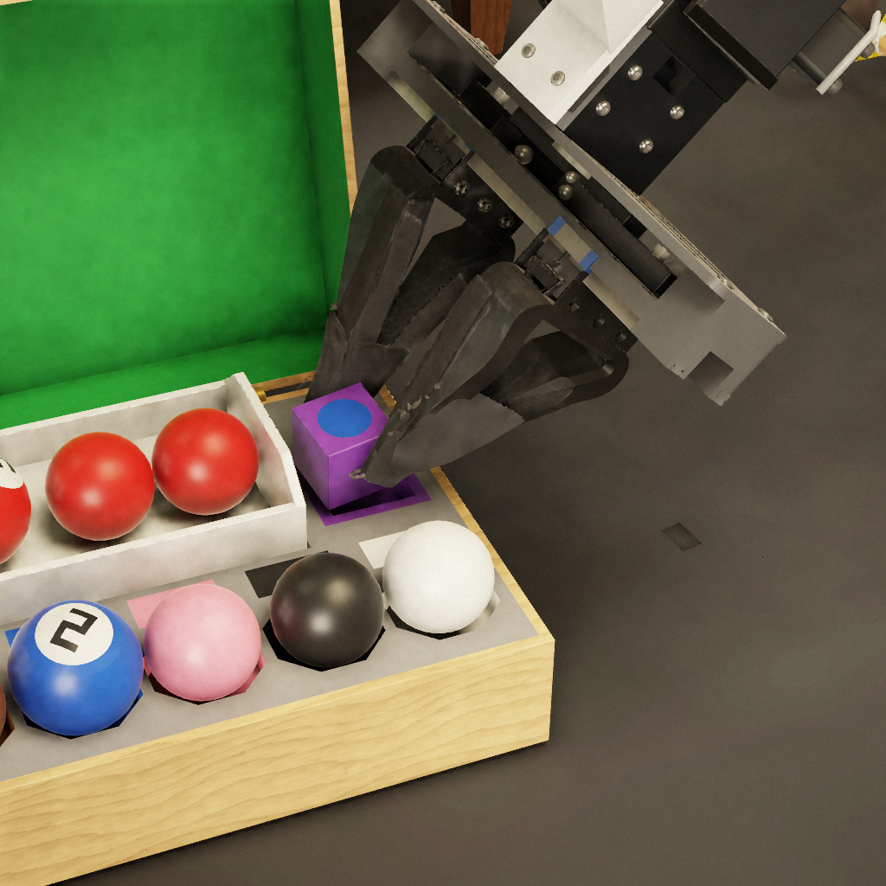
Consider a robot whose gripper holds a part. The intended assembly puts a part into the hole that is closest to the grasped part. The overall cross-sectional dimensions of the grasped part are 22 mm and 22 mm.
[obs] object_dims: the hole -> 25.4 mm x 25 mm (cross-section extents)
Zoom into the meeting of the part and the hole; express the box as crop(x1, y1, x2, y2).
crop(200, 350, 450, 600)
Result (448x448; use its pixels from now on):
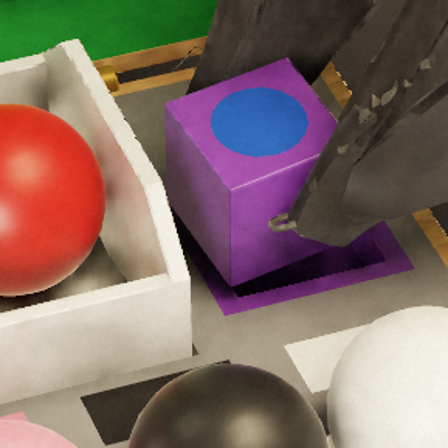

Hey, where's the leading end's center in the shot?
(259, 220)

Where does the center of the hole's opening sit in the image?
(285, 233)

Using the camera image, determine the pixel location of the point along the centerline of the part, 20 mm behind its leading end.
(259, 131)

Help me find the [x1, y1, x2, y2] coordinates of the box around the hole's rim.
[185, 171, 386, 298]

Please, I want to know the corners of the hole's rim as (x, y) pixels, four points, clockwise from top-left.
(185, 204), (331, 171), (386, 263), (237, 298)

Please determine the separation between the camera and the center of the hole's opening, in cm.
63.1 cm

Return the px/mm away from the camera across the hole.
3.9

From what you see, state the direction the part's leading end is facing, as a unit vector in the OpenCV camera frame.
[-0.03, 0.70, 0.71]

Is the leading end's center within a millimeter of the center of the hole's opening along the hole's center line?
no

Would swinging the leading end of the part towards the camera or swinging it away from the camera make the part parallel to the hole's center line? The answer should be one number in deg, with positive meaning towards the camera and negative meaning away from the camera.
8

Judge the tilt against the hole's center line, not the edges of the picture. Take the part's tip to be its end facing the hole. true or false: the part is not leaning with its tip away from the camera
false

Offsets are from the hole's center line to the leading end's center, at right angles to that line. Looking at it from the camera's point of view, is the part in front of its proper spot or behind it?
front

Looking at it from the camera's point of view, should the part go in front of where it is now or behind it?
behind

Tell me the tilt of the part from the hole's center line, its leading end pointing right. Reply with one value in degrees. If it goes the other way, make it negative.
-1

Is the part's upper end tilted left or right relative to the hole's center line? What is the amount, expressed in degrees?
right, 1°

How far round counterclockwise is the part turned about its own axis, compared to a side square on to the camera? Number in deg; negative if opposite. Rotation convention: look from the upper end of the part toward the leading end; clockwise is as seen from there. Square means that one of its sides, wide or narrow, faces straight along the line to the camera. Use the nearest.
29

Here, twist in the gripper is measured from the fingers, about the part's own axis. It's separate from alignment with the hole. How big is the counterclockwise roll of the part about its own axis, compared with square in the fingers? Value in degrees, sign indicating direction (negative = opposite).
-2

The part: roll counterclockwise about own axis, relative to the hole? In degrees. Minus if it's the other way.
9

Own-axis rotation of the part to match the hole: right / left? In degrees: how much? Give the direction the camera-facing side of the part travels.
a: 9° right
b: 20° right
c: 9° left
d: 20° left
c
